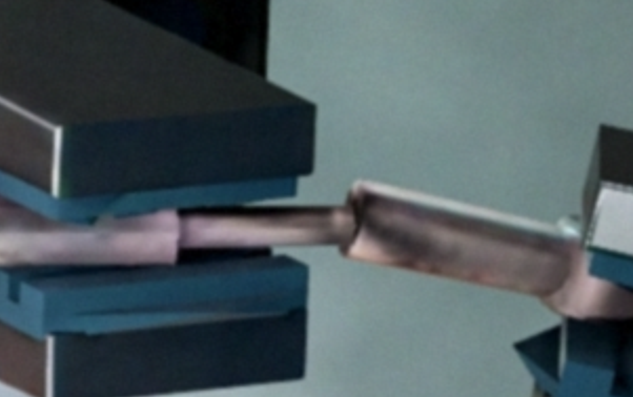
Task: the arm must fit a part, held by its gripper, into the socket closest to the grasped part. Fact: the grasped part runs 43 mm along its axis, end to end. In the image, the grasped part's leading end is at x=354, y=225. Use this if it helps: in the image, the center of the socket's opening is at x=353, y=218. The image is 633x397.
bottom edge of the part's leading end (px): x=354, y=245
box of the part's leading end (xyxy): [351, 205, 358, 244]
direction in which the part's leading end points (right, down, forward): [1.00, -0.01, 0.08]
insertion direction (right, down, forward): [0.97, 0.17, 0.14]
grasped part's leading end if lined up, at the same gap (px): x=345, y=216
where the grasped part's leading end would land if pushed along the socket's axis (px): x=362, y=226

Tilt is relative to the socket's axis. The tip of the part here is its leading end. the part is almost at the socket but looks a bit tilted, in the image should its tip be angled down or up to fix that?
its tip should be angled down.

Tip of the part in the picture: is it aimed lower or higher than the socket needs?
higher

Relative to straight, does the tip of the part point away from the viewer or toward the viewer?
toward

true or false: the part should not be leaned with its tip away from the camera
false

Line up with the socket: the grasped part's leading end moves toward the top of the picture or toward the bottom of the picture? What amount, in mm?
0.6 mm up

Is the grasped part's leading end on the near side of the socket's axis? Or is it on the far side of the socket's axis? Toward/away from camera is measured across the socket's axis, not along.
near side
